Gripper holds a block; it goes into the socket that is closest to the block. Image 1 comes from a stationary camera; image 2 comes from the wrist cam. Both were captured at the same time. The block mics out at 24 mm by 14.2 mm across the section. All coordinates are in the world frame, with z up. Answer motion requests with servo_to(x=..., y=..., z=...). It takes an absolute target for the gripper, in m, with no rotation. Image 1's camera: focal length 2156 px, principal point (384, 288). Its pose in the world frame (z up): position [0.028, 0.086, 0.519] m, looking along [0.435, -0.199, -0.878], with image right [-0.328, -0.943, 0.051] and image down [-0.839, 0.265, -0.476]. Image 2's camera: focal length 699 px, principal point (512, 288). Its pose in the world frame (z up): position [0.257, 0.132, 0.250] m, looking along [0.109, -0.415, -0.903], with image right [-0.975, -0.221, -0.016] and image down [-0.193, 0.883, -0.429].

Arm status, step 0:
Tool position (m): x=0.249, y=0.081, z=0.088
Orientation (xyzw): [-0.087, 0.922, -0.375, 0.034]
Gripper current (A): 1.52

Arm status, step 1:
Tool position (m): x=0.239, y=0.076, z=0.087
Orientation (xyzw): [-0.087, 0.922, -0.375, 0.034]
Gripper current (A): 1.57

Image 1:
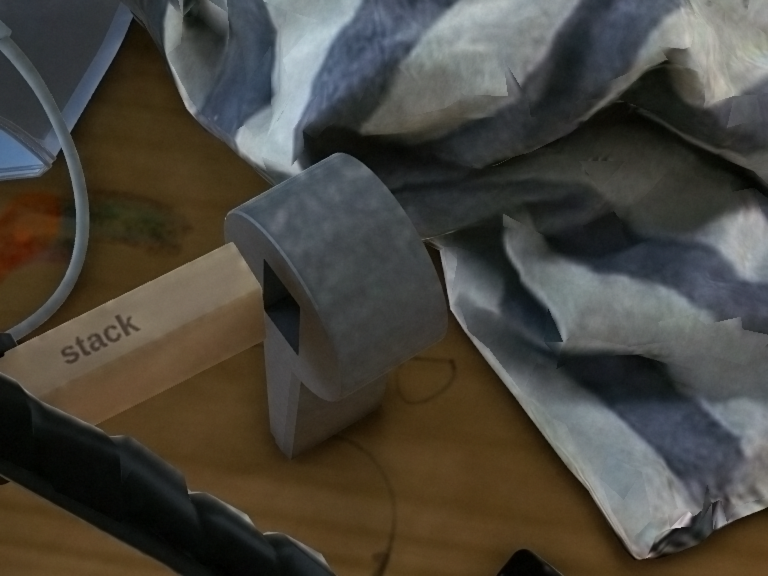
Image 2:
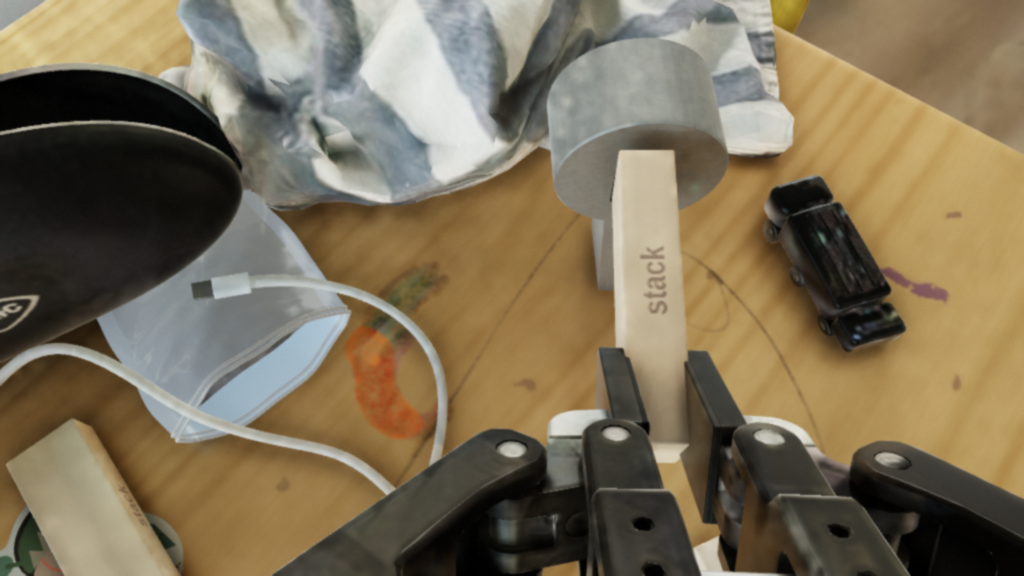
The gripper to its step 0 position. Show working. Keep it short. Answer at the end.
Now at x=0.239, y=0.076, z=0.087
Move by x=0.010, y=0.005, z=0.001
x: 0.239 + 0.010 = 0.249
y: 0.076 + 0.005 = 0.081
z: 0.087 + 0.001 = 0.088
Final answer: servo_to(x=0.249, y=0.081, z=0.088)
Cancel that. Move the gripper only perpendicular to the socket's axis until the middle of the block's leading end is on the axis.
servo_to(x=0.237, y=0.075, z=0.075)
